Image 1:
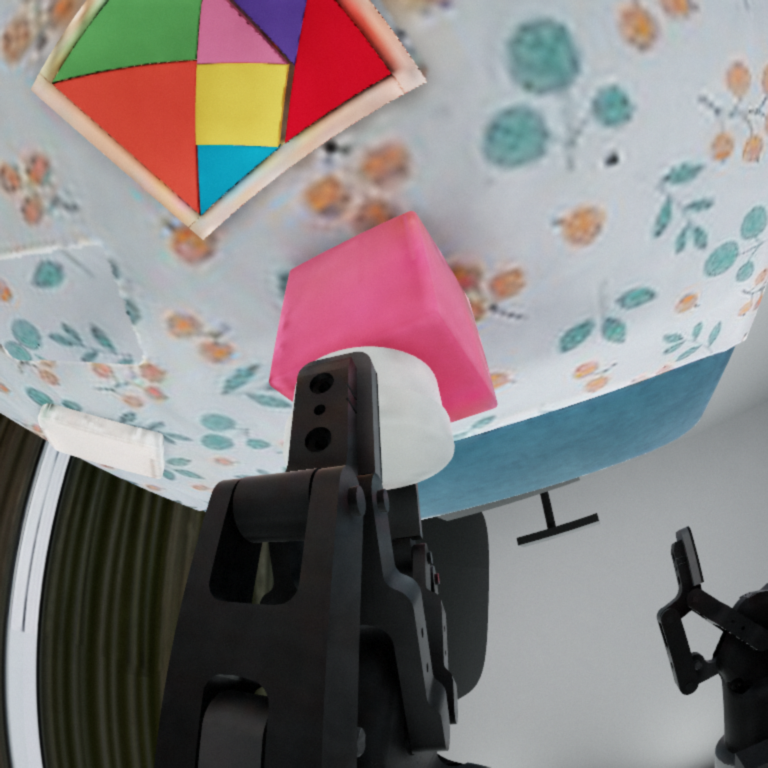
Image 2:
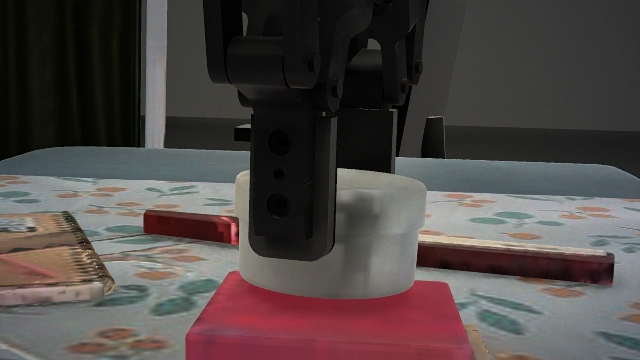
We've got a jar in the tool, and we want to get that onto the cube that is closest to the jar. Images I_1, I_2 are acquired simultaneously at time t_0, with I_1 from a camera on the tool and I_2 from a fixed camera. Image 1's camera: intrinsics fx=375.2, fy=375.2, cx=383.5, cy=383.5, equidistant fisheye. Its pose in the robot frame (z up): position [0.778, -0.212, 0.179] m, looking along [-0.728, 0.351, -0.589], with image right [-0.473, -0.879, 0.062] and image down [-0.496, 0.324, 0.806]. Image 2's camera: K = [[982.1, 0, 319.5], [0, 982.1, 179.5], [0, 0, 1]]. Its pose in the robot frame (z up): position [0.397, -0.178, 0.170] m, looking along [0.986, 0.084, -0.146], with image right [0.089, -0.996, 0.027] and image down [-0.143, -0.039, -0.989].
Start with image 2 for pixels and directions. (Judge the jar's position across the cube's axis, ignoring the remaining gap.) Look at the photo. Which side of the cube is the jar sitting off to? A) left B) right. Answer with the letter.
A
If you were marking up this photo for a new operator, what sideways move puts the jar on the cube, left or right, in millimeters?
Right, 2.7 mm
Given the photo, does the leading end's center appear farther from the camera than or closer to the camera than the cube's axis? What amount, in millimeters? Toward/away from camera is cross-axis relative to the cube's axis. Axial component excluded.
Farther, 14.7 mm
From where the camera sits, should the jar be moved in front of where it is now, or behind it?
in front
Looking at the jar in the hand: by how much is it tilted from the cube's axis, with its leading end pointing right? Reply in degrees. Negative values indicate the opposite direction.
-1
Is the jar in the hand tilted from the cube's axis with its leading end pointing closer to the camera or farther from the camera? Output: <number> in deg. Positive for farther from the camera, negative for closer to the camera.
-1
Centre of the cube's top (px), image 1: (392, 397)
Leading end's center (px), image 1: (366, 390)
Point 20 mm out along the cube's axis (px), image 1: (396, 442)
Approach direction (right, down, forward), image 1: [-0.06, -0.81, 0.59]
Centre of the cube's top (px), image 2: (334, 304)
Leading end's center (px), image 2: (326, 278)
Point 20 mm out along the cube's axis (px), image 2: (336, 234)
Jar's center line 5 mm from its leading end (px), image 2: (326, 262)
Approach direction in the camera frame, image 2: [-0.03, 0.99, 0.15]
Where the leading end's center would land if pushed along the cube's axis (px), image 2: (325, 290)
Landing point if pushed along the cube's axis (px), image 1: (366, 383)
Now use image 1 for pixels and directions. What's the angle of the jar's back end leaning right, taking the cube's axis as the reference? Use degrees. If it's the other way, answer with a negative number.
0
